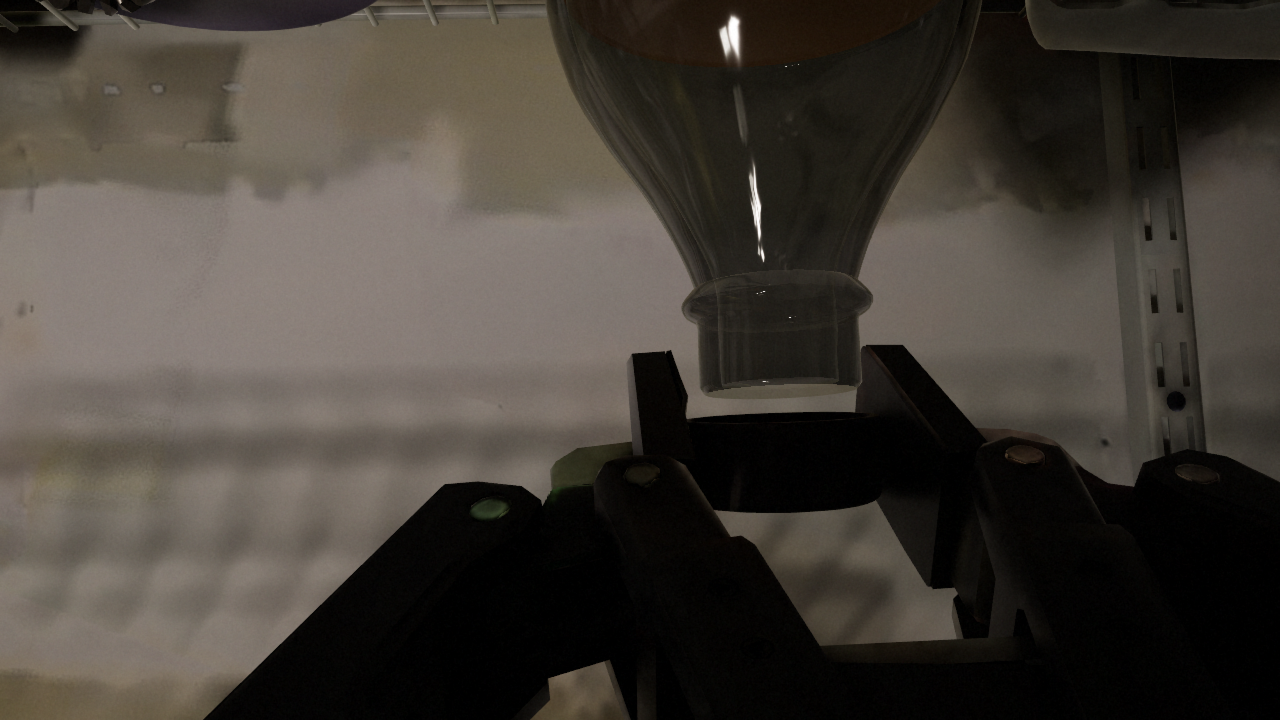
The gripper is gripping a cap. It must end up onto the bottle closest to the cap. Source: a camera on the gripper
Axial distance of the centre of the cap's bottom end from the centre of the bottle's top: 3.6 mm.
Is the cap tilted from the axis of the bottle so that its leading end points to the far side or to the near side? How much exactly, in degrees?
Near side, 7°
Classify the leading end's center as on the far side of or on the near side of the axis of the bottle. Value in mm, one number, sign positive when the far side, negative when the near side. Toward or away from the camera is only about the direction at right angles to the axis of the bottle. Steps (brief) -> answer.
Leading end at [779, 417], bottle at [779, 393]
Gap along the axis ≈ 3.6 mm
Pushed straight on, it lands at [778, 393]
Its miss has a component of 0.5 px to the far side
Scale that way ≈ 0.64 px/mm
Offset = 0.5 / 0.64 = 0.8 mm
=> 0.8
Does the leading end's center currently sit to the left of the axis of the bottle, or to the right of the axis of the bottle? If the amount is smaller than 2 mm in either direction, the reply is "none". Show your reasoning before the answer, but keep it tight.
Leading end at [779, 417], bottle at [779, 393]
Gap along the axis ≈ 3.6 mm
Pushed straight on, it lands at [778, 393]
Its miss has a component of 0.5 px left
Scale that way ≈ 6.58 px/mm
Offset = 0.5 / 6.58 = 0.1 mm
=> none
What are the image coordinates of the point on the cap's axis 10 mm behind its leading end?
[782, 482]
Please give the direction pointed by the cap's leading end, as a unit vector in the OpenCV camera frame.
[-0.04, -1.00, 0.01]
